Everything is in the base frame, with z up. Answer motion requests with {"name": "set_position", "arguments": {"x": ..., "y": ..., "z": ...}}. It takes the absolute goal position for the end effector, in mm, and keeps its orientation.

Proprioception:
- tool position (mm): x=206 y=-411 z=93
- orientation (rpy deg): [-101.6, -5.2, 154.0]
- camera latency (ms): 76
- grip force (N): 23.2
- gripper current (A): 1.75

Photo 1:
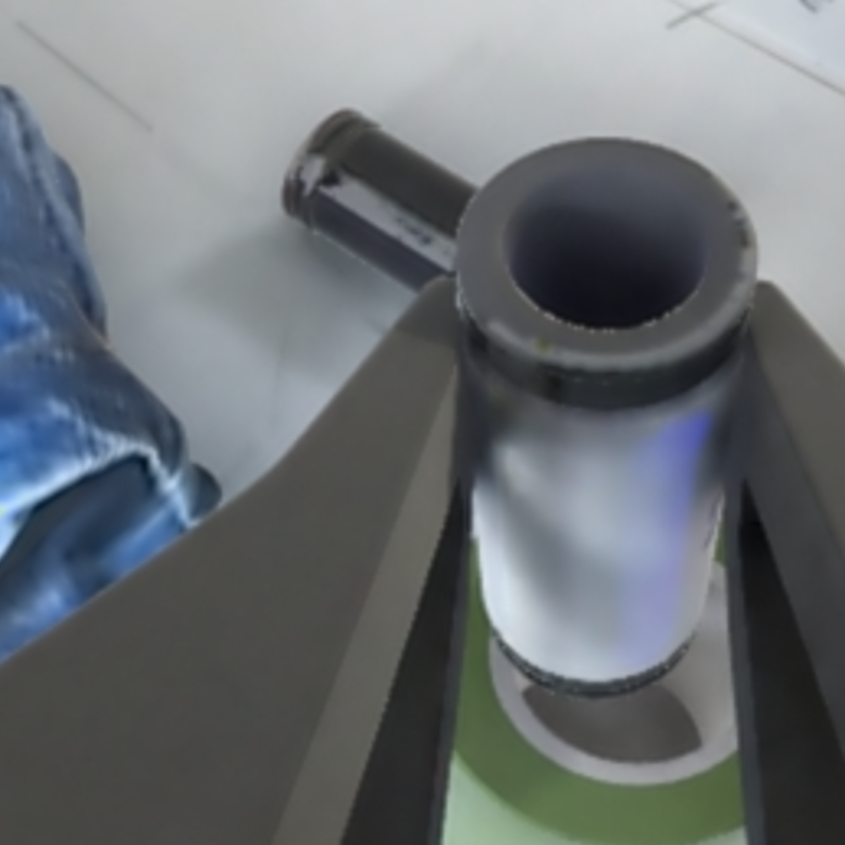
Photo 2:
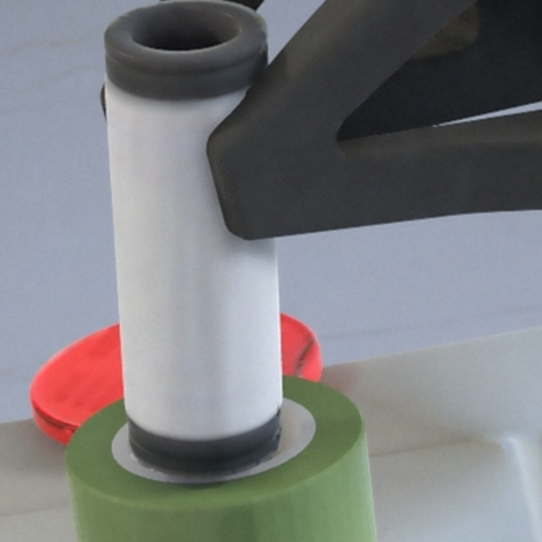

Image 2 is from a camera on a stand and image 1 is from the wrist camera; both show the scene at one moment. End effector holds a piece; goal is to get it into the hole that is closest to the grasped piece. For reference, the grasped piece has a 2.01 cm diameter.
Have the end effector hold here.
{"name": "set_position", "arguments": {"x": 206, "y": -411, "z": 93}}
